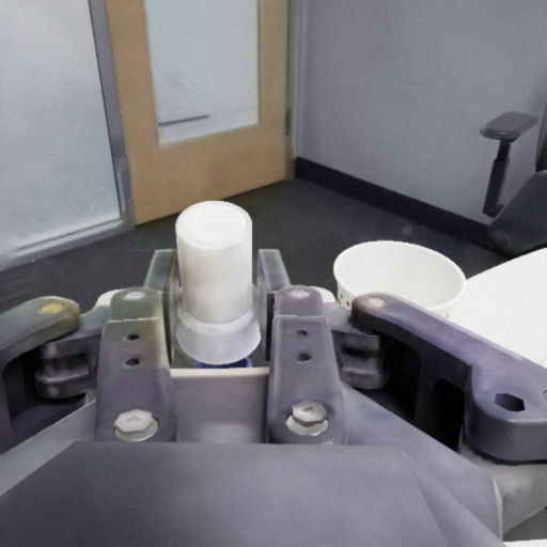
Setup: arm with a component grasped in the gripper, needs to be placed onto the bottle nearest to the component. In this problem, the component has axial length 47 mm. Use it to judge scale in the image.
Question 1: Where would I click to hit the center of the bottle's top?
(221, 365)

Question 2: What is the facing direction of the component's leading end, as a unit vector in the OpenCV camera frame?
[-0.04, 0.72, 0.69]

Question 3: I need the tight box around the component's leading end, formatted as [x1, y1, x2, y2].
[176, 300, 261, 365]

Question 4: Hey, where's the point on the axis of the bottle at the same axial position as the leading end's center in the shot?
(218, 308)

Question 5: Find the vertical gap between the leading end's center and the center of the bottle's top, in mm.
27 mm

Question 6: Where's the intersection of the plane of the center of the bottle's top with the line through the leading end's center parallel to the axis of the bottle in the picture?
(222, 390)

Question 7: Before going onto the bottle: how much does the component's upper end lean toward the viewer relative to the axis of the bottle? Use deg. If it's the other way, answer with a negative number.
14

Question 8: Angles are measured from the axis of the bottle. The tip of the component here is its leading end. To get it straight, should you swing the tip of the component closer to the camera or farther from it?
closer

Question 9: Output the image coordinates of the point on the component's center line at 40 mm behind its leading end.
(215, 241)

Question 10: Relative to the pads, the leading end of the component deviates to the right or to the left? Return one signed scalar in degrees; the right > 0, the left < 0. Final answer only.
1

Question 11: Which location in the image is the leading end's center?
(219, 330)

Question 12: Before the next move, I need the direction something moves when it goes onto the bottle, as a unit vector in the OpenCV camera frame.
[-0.01, 0.86, 0.51]

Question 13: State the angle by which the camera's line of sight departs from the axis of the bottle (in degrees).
50°

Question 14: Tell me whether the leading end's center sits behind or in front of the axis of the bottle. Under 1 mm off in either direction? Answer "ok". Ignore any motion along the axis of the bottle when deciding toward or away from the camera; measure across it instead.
in front

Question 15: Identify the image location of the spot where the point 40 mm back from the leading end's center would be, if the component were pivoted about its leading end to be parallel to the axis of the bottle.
(213, 223)

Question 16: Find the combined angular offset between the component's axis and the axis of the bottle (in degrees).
14°
